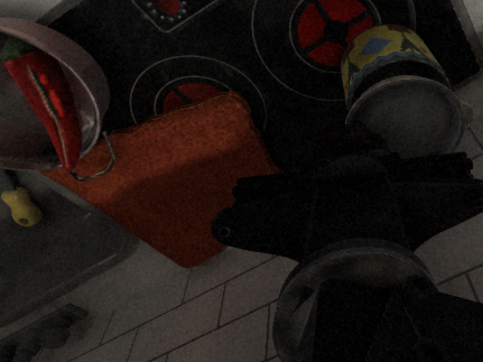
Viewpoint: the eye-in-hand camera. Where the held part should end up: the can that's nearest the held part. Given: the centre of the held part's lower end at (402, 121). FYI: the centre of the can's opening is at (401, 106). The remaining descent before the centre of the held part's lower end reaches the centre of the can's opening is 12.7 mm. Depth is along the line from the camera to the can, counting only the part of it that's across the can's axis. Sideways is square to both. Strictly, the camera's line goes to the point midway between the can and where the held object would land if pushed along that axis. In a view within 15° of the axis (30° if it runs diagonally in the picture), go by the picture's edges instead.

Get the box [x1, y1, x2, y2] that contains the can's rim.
[351, 61, 450, 145]
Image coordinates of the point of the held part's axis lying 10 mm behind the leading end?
(405, 132)
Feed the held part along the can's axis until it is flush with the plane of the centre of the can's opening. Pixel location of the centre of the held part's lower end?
(397, 108)
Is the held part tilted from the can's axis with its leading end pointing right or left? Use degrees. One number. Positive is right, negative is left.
3
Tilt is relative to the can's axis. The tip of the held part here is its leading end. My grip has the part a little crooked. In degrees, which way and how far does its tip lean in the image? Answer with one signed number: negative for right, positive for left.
-3°
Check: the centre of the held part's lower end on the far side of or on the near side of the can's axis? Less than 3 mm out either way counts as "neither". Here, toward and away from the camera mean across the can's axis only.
neither
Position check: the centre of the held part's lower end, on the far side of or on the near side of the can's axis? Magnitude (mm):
0 mm
